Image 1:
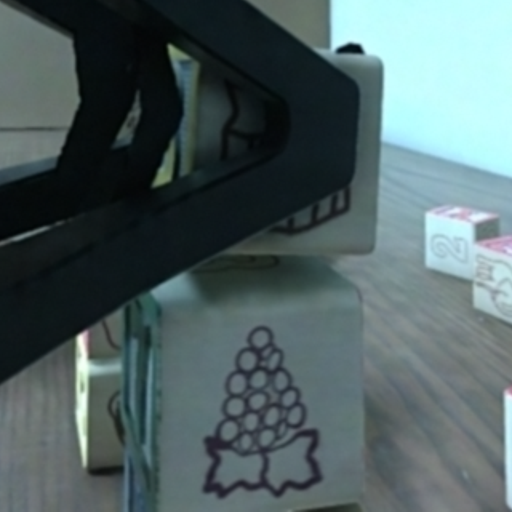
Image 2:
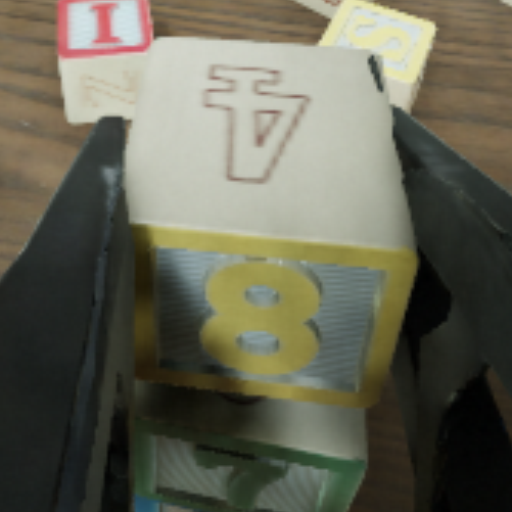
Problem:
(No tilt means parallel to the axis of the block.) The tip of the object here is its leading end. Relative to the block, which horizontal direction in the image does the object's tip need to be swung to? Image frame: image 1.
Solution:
Right
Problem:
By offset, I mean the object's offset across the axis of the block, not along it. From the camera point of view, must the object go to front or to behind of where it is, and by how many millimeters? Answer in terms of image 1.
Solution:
To front, 1 mm
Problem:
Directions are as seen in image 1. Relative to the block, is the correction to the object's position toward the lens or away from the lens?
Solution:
Toward the lens
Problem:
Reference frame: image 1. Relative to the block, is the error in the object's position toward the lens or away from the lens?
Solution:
Away from the lens
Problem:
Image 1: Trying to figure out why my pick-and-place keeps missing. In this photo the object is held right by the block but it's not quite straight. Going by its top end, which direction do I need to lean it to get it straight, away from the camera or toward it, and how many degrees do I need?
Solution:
Toward the camera, 3°
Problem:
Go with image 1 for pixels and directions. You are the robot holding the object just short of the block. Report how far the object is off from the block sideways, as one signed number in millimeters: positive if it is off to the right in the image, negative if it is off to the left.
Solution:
+2 mm
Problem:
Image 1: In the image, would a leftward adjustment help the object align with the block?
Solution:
Yes
